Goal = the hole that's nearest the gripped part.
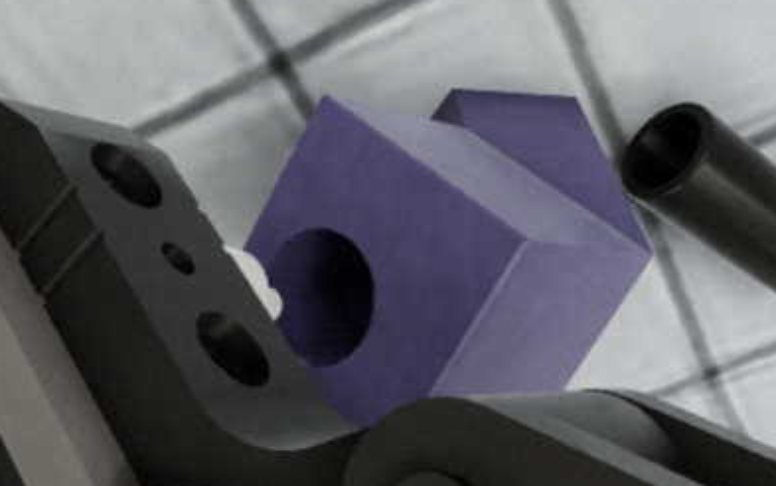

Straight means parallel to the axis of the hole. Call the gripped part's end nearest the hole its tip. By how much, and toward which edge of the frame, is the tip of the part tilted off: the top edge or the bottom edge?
4° toward the bottom edge

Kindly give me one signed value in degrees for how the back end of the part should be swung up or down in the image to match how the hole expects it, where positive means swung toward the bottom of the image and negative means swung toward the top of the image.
+4°

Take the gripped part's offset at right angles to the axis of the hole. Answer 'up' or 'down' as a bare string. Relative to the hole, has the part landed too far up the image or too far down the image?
down

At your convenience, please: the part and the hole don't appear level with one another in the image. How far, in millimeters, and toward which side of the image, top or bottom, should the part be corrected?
Toward the top, 1.2 mm

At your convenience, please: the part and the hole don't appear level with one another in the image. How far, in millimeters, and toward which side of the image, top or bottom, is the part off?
Toward the bottom, 1.2 mm

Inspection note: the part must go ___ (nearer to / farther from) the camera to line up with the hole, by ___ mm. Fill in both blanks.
Nearer to, 3.8 mm
